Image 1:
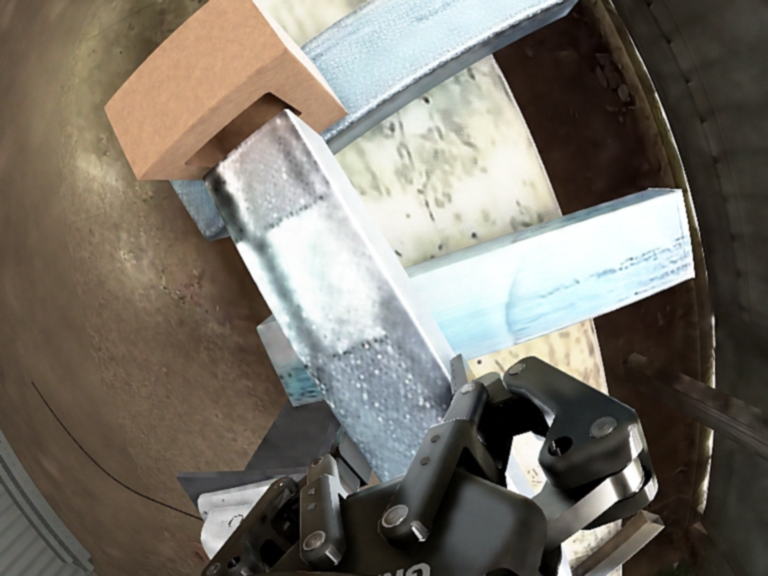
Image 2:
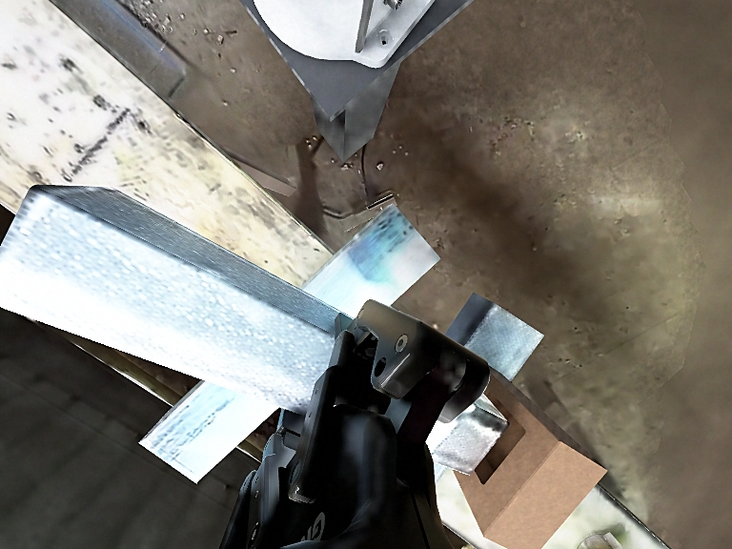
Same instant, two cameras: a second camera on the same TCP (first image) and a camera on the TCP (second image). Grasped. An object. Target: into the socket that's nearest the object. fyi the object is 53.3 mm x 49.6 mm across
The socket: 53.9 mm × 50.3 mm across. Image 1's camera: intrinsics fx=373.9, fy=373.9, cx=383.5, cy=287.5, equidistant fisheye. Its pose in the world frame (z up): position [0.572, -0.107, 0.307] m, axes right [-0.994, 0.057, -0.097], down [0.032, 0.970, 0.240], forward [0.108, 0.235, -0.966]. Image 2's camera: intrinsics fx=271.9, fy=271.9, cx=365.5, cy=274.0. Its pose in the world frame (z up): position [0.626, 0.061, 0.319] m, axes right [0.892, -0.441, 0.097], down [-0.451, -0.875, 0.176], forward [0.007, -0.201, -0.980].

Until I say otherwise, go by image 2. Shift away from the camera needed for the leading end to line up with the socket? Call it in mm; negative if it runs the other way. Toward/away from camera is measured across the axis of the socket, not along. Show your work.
Image 2: leading end at [470, 424], socket at [486, 433]
Image 1: leading end at [265, 155], socket at [246, 135]
Let g be the gap along the axis, d the offset away from image 2's camera, and s the offset downward in image 2
s ≈ 0.2 mm
In image 2 it looks 13.5 mm out along the axis: 0.72 g + 0.69 d = 13.5
In image 1 it looks 3.0 mm across the axis (right is positive): 0.63 d + 0.78 s = 3.0
Solving: g = 14.4 mm, d = 4.5 mm
Answer: -4.5

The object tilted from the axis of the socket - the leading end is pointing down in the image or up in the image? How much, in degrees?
4° up

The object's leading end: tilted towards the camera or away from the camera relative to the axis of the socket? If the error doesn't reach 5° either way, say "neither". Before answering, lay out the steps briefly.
Leading end at [470, 424]
50 mm back along its center line: [427, 405]
If it were straight, that would be at [423, 397]
The difference has a component of 6.0 px towards the camera
At about 0.74 px/mm, that's 6.0 / 0.74 = 8.1 mm
Its back end leans asin(8.1 / 50) = 9° that way, so its leading end points away from the camera
Answer: Away
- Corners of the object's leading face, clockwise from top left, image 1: [200, 178], [286, 107], [323, 138], [251, 192]
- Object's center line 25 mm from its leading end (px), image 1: [287, 193]
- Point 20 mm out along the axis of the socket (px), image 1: [265, 165]
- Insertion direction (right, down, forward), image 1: [-0.54, -0.83, -0.15]
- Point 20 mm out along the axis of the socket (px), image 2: [468, 423]
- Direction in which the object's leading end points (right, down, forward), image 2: [0.80, 0.50, 0.35]
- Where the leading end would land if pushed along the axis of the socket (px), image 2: [482, 432]
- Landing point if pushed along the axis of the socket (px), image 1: [252, 134]
